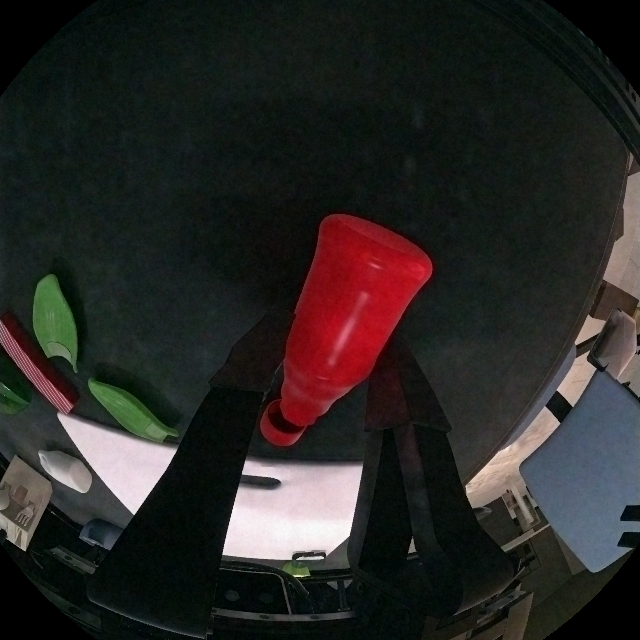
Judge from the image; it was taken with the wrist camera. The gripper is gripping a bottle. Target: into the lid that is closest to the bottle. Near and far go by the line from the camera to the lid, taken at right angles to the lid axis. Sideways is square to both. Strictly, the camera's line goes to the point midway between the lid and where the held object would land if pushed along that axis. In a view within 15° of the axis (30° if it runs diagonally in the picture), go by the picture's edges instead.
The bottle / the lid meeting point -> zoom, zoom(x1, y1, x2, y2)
zoom(230, 270, 440, 480)
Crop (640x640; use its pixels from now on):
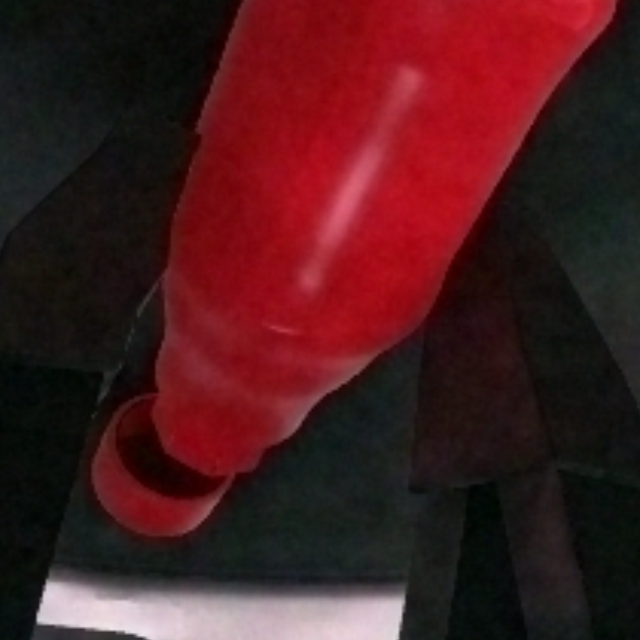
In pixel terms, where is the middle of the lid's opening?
(174, 446)
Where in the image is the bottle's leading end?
(210, 426)
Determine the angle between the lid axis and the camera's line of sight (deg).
37 deg
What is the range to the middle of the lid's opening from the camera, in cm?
12.5 cm
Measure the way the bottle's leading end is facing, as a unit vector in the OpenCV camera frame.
[-0.33, 0.79, 0.52]
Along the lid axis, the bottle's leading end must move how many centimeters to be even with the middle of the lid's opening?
1.78 cm
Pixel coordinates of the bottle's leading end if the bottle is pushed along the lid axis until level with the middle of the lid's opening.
(170, 490)
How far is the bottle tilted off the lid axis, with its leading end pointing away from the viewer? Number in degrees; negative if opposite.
0
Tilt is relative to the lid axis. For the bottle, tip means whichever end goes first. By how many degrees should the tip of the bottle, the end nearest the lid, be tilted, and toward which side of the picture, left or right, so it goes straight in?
3° to the left
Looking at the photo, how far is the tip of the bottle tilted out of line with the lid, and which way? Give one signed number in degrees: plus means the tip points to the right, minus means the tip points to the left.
3°
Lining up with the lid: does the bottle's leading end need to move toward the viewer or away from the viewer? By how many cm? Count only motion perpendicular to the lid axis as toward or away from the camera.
Away, 0.74 cm
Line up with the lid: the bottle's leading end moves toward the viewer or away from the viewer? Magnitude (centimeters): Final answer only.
Away, 0.74 cm
